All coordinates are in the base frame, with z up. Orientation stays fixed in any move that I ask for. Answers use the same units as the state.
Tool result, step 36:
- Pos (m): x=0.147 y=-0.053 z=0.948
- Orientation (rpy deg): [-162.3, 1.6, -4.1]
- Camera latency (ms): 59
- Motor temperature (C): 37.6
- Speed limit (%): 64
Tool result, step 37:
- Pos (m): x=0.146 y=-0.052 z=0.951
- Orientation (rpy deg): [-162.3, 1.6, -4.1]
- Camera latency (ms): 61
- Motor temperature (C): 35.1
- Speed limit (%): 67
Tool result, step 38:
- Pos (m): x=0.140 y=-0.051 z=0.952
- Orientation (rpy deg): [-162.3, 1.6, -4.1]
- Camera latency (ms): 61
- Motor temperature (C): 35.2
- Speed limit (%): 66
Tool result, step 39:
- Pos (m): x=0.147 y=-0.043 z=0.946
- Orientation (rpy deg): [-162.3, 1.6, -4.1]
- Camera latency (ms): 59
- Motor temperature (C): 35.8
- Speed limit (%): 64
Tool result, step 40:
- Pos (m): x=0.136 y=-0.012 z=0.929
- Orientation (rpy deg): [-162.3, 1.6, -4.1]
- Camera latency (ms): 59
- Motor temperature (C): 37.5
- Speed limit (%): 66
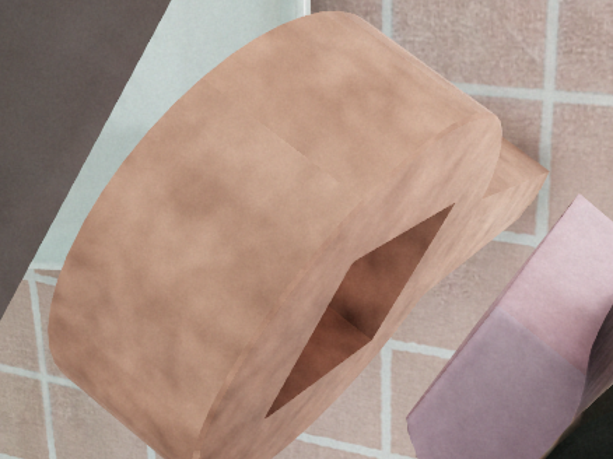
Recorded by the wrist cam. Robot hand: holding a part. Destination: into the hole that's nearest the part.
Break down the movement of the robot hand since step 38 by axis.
x=-0.004 y=0.039 z=-0.023

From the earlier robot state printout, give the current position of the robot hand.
x=0.136 y=-0.012 z=0.929
